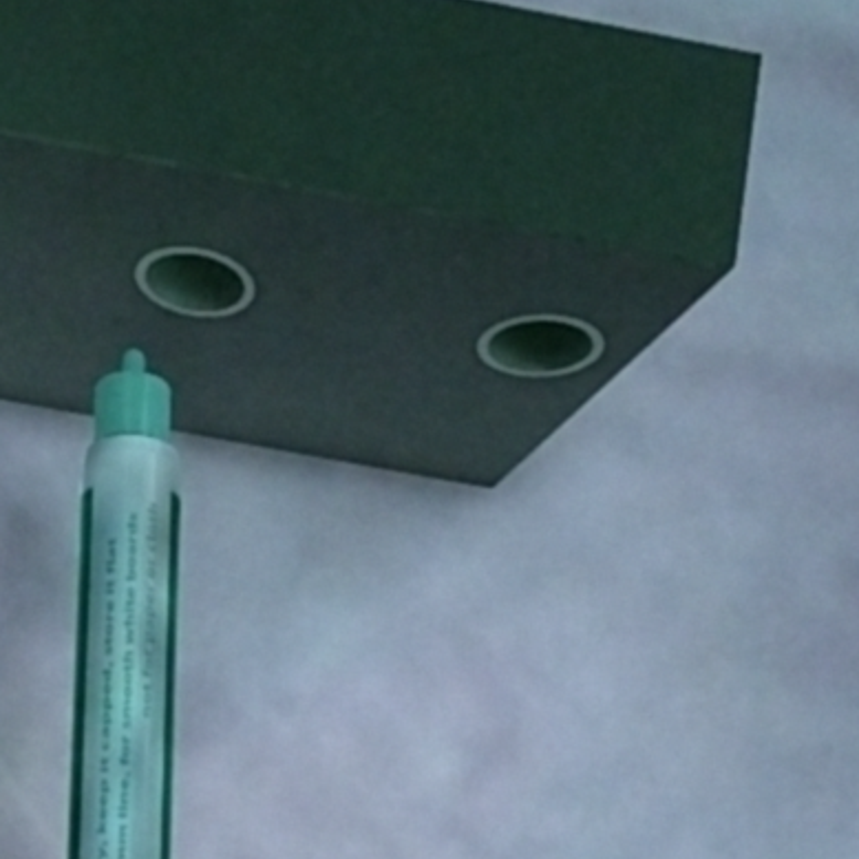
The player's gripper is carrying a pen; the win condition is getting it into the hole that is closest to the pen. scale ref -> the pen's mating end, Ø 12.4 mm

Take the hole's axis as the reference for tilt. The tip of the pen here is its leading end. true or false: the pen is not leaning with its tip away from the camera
false
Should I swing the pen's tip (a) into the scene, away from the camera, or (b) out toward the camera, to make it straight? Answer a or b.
b
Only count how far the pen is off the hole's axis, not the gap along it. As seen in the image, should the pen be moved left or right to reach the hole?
Right
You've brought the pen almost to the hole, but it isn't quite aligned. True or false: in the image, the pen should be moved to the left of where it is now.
False
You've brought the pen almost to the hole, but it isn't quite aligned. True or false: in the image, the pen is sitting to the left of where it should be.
True
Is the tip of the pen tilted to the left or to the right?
The tip is tilted to the left.
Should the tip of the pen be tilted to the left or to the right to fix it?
The tip should be tilted to the right.
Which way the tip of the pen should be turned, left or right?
It should be turned to the right.
